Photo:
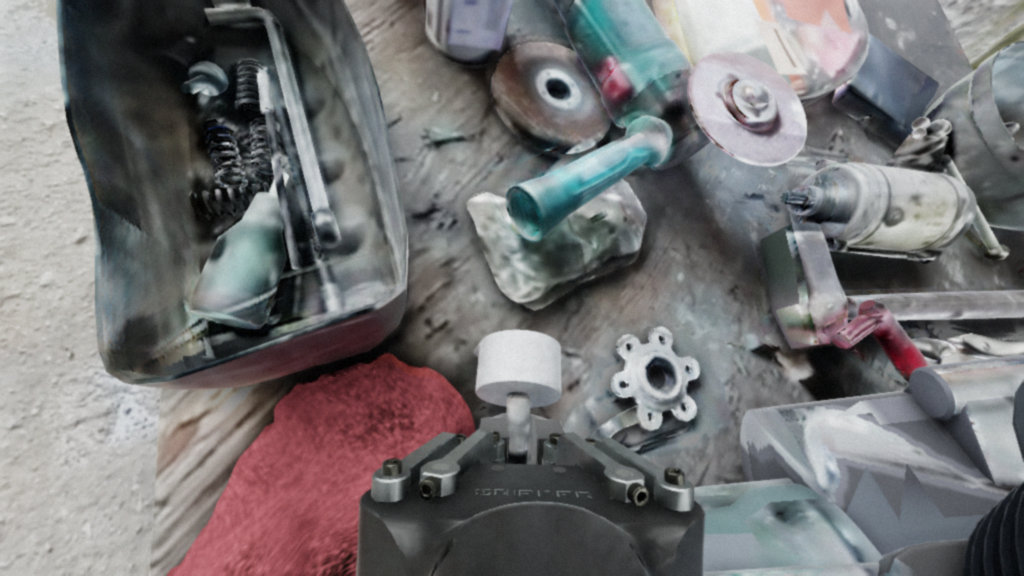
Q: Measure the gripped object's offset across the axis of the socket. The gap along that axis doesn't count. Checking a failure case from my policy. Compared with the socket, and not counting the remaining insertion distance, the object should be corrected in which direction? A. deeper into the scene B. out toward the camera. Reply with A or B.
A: A

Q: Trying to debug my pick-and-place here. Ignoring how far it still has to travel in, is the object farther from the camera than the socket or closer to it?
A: Closer

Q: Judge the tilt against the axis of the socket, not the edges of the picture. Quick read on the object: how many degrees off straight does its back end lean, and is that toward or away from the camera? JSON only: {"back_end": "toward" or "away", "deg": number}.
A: {"back_end": "away", "deg": 17.3}

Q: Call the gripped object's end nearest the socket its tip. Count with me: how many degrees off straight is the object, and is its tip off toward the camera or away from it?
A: 17.3 degrees, toward the camera.

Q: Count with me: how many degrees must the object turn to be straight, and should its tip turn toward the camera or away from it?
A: 17.3 degrees, away from the camera.
